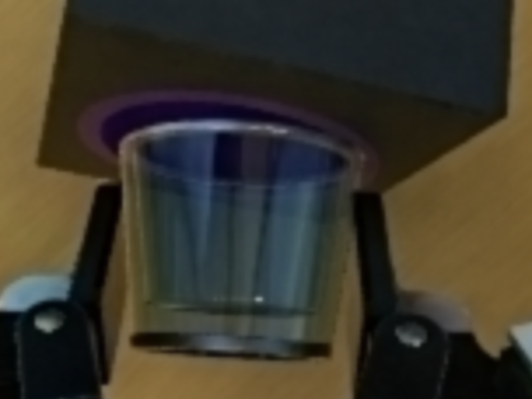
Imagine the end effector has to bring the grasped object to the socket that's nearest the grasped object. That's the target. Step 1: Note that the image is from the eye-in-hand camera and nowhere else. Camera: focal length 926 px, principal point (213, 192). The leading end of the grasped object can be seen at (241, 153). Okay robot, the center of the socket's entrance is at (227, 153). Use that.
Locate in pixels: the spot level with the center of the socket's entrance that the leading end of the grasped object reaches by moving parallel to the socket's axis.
(243, 139)
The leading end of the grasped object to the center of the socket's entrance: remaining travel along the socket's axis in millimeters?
3.0 mm
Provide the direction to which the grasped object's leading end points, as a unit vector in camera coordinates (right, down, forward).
[0.06, -0.98, 0.20]
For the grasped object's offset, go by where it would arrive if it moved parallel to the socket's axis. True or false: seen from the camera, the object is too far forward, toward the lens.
True
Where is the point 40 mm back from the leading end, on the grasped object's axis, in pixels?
(230, 353)
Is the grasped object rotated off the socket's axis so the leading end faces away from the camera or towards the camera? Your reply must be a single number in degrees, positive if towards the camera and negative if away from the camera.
+5
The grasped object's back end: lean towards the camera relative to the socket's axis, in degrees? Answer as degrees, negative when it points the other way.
-5
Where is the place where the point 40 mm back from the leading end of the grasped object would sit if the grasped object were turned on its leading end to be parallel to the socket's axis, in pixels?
(214, 350)
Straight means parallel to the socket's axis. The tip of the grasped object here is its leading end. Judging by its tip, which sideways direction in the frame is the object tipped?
Left
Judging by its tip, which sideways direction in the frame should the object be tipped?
Right
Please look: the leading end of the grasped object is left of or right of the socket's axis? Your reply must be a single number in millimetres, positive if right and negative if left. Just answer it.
+3.0
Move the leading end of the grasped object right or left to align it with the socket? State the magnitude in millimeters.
Left, 3.0 mm
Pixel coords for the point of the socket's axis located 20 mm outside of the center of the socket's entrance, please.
(214, 243)
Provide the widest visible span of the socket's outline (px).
260 px
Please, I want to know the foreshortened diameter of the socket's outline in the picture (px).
86 px
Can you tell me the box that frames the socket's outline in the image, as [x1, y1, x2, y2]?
[99, 101, 356, 194]
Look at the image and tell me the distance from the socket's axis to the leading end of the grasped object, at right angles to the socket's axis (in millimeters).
10.2 mm
